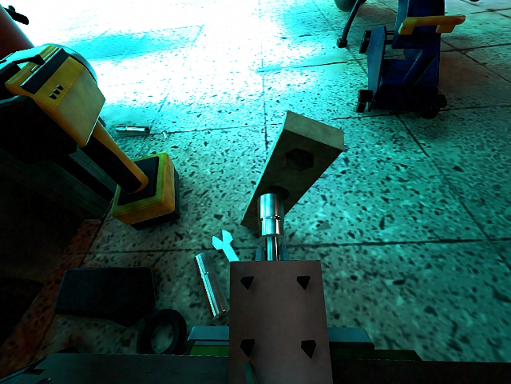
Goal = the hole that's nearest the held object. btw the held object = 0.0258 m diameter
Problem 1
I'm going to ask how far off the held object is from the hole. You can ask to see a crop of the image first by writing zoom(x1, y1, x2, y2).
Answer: zoom(180, 170, 310, 300)
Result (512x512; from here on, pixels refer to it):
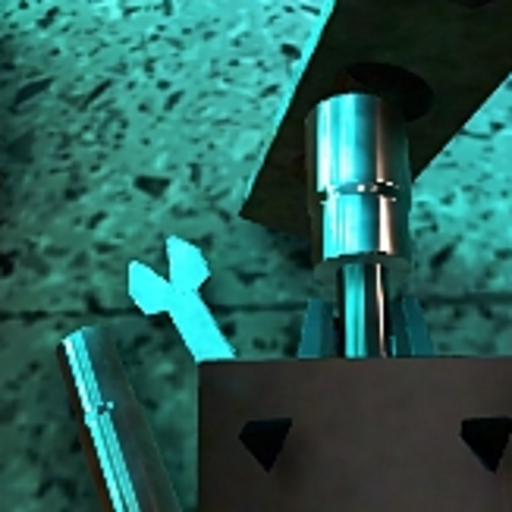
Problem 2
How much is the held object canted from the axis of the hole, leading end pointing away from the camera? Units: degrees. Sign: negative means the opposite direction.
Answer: 2
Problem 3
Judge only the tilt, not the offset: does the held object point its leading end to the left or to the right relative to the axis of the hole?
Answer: left
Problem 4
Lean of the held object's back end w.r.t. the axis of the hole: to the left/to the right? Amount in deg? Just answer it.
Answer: right, 14°
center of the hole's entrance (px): [382, 93]
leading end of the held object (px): [354, 120]
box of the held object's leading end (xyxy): [306, 92, 404, 145]
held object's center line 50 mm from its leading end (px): [364, 305]
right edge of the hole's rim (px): [433, 105]
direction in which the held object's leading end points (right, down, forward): [0.00, -0.82, 0.58]
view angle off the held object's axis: 57°
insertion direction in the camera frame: [0.23, -0.81, 0.54]
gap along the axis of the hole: 10.8 mm
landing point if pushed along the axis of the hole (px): [362, 87]
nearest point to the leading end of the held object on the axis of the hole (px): [375, 127]
